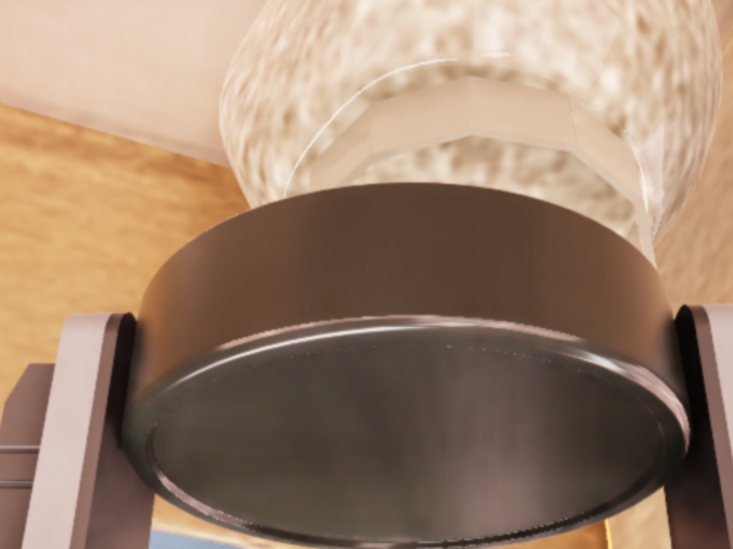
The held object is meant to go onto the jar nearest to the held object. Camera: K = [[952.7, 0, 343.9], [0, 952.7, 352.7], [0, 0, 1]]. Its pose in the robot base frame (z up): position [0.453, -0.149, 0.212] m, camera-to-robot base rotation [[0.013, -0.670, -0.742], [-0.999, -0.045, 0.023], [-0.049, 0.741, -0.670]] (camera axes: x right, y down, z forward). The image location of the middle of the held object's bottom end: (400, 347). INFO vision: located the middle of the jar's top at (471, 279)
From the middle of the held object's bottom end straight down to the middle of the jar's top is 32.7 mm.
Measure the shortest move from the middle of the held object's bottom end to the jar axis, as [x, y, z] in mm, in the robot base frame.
[-18.4, -12.3, 0.0]
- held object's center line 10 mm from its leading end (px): (401, 419)

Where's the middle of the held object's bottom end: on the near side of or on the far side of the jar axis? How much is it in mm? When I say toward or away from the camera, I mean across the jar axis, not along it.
near side, 20 mm

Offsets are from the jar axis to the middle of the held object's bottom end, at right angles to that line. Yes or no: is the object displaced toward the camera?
Yes
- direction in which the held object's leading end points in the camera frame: [0.02, -0.87, 0.49]
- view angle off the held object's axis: 60.3°

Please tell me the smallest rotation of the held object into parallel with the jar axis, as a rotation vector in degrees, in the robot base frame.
[-2, 13, 0]

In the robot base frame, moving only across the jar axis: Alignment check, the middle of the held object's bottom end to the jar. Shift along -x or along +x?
-x
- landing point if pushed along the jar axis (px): (402, 186)

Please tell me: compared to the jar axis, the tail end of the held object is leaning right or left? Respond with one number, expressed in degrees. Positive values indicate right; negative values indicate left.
0.7

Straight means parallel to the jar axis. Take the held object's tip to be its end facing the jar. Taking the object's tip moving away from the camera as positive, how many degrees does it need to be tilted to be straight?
12.9°
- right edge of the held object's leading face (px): (666, 337)
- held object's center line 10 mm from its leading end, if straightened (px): (400, 409)
